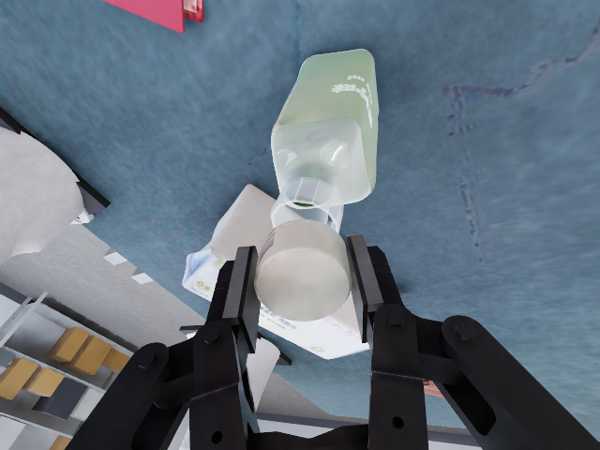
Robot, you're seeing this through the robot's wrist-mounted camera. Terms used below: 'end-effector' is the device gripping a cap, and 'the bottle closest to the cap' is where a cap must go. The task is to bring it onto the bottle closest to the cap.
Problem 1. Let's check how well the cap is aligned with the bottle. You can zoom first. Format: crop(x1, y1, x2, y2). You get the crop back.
crop(210, 180, 390, 360)
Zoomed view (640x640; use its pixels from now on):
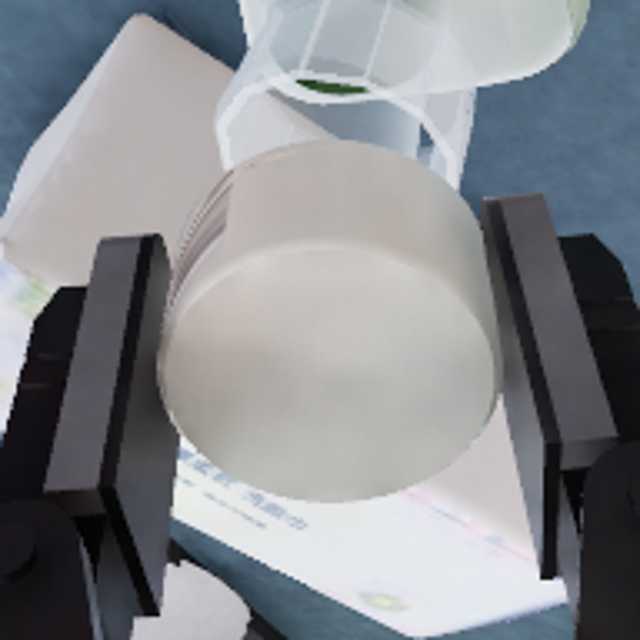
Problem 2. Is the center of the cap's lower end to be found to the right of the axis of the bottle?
Yes
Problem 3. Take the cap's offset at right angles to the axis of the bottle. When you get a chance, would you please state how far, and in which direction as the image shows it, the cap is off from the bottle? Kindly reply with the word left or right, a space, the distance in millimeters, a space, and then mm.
right 3.7 mm
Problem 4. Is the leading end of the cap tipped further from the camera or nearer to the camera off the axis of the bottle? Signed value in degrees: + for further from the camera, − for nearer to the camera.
+19.4
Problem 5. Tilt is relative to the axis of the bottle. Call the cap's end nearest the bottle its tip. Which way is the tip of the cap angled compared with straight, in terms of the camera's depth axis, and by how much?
Away from the camera, 19.4°
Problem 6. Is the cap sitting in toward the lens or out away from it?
out
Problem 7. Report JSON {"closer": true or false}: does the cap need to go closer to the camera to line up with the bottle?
{"closer": true}
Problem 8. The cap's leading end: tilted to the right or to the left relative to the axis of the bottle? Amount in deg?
8.6° left
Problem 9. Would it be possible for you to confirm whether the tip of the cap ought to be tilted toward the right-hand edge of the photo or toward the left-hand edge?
It ought to be tilted toward the right-hand edge.
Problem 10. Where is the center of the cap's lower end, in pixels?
(331, 276)
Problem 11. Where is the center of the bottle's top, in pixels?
(335, 164)
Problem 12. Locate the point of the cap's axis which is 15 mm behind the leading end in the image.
(329, 355)
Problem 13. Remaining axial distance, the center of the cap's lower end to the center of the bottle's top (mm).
16.6 mm
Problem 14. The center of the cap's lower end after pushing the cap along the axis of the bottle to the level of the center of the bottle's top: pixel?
(359, 178)
